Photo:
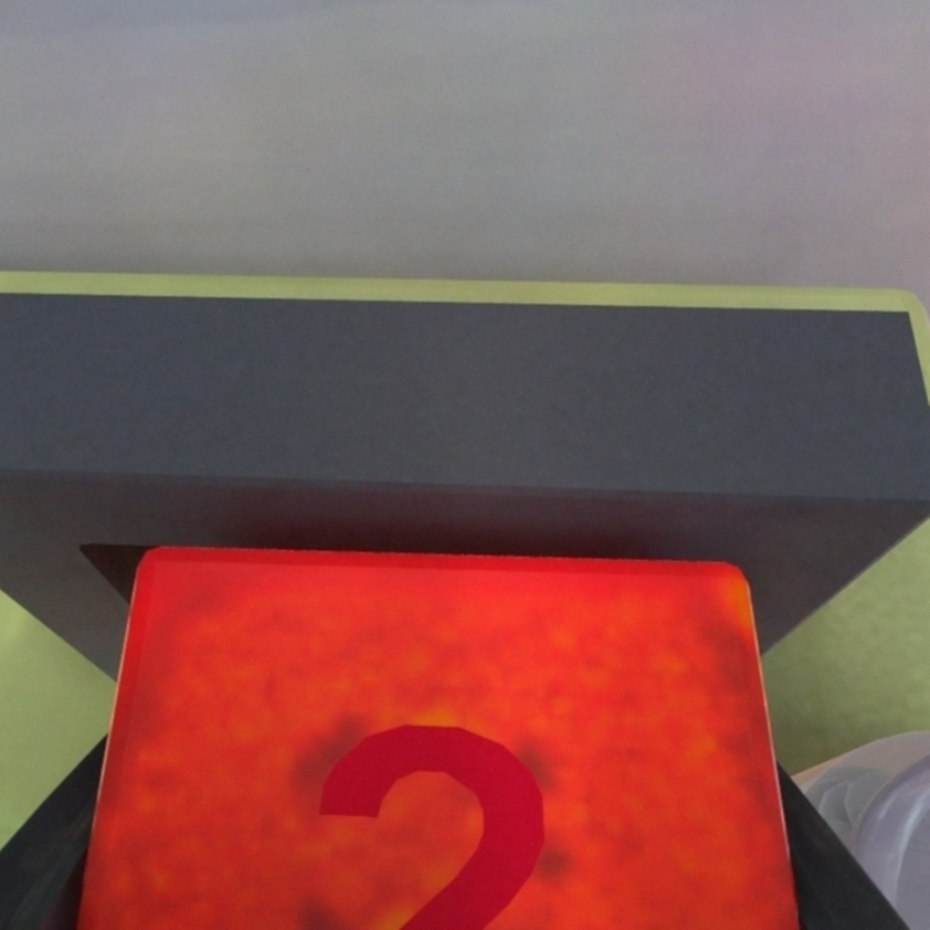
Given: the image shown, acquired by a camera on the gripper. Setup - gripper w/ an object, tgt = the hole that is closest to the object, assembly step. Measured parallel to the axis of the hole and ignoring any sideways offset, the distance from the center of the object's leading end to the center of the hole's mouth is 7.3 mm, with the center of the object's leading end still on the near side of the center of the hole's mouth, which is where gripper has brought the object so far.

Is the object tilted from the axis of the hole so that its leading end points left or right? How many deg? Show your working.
Leading end at (435, 638)
30 mm back along its center line: (431, 907)
If it were straight, that would be at (427, 908)
The difference has a component of 2.6 px right
At about 9.05 px/mm, that's 2.6 / 9.05 = 0.3 mm
Its back end leans asin(0.3 / 30) = 1° that way, so its leading end points left
Answer: left, 1°
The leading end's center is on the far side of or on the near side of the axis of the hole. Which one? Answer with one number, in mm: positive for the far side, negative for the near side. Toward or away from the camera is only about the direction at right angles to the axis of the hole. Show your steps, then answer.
Leading end at (435, 638), hole at (348, 621)
Gap along the axis ≈ 7.3 mm
Pushed straight in, it lands at (436, 581)
Its miss has a component of 44.9 px to the near side
Scale that way ≈ 1.99 px/mm
Offset = 44.9 / 1.99 = 22.6 mm
Answer: -22.6
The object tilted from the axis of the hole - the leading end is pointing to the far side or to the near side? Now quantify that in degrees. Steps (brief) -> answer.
If it were straight, the object would be seen about 76° from end-on
It's seen about 73° from end-on
Its back end leans 76 - 73 = 3° to the near side, so its leading end points to the far side
Answer: far side, 3°
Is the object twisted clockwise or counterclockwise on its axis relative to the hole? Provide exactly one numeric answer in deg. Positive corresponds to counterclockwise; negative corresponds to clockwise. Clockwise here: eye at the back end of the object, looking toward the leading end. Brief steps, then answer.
Across its leading end, its midline runs from (195, 630) to (681, 647)
Matched to the hole, that would run from (196, 630) to (681, 646)
So it's rolled about 0°
Answer: 0
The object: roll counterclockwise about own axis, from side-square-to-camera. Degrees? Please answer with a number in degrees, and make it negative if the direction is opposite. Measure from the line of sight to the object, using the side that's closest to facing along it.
0
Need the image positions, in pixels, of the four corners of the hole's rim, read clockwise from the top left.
(72, 542), (597, 563), (545, 678), (180, 660)
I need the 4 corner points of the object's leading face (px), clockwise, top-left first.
(141, 537), (745, 553), (639, 709), (232, 694)
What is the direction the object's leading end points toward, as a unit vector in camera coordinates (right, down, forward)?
[0.05, -0.85, 0.53]
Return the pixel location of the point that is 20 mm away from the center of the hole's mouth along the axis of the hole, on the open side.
(338, 765)
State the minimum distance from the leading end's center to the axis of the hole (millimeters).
25.5 mm
